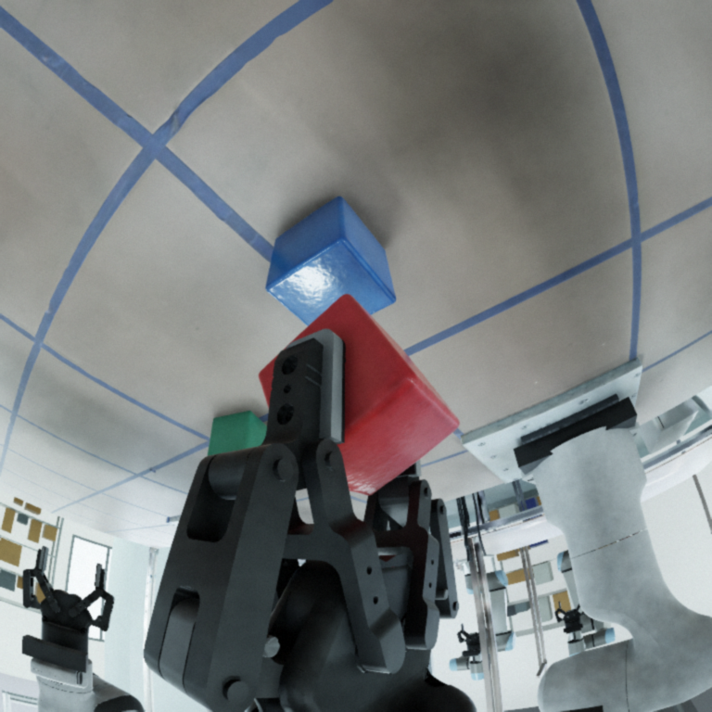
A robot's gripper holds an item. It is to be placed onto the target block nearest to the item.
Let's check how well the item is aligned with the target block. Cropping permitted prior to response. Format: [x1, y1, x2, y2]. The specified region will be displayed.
[140, 160, 480, 500]
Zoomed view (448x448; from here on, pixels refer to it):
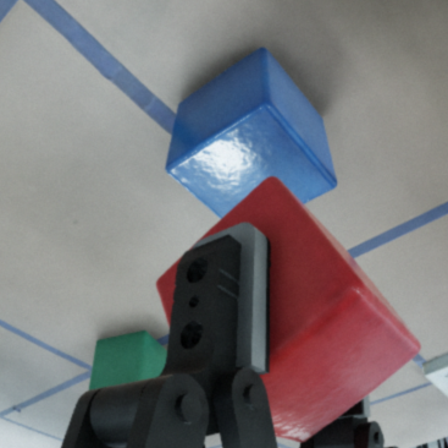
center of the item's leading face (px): [255, 263]
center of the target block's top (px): [253, 179]
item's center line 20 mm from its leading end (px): [280, 305]
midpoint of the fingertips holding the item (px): [286, 294]
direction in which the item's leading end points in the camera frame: [-0.41, -0.61, 0.67]

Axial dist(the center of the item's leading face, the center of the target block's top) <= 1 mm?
no
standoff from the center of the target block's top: 41.4 mm
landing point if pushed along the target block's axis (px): [253, 180]
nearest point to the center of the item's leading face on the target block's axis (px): [255, 263]

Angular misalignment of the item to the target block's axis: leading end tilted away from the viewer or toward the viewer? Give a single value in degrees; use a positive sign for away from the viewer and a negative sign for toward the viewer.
8

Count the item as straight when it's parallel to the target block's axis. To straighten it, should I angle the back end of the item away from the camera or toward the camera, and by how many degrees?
Away from the camera, 8 degrees

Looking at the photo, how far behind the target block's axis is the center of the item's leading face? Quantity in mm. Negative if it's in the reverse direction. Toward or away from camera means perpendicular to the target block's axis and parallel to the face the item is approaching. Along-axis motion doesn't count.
0.3

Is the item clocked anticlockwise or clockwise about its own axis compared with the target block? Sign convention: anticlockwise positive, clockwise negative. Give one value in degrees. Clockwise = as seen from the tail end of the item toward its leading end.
-1

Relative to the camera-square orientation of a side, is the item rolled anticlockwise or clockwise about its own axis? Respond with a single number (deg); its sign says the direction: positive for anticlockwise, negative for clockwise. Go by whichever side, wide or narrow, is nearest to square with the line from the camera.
15

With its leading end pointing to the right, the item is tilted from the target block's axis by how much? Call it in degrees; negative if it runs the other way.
-20

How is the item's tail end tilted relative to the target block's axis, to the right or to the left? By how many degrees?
right, 20°
